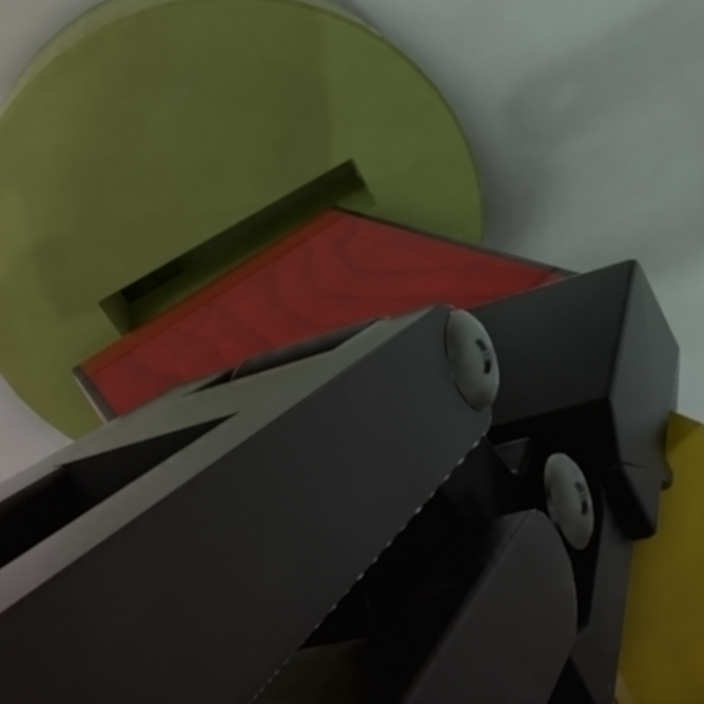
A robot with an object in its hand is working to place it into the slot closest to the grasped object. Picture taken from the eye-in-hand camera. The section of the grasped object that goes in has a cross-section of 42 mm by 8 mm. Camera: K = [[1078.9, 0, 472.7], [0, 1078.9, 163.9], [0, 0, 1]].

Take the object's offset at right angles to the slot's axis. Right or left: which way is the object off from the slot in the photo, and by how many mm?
Left, 4.5 mm
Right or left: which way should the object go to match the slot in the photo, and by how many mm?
Right, 4.5 mm
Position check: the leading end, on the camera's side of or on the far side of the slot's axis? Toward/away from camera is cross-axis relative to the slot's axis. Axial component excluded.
far side
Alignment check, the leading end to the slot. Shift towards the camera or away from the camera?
towards
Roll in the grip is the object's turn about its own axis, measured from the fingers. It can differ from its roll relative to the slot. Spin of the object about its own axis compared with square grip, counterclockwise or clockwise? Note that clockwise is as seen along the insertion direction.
clockwise
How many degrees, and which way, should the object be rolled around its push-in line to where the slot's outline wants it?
3° counterclockwise.
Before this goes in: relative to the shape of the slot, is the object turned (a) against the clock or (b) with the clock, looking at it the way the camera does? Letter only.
b
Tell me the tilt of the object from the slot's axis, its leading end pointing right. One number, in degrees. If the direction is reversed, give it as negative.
-14
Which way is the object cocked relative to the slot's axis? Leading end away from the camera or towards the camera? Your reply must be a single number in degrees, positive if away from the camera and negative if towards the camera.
9
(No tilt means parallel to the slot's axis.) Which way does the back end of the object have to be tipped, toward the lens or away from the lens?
Away from the lens
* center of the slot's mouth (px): x=241, y=251
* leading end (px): x=221, y=305
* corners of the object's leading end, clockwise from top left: x=68, y=368, x=333, y=203, x=356, y=249, x=99, y=416
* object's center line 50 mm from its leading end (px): x=368, y=398
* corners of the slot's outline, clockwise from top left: x=97, y=302, x=352, y=157, x=378, y=203, x=129, y=347
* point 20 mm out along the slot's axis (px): x=256, y=305
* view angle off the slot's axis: 22 deg
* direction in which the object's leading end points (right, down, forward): [-0.49, -0.07, 0.87]
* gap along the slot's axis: 12.1 mm
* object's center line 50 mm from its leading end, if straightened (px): x=265, y=512
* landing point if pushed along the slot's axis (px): x=215, y=272
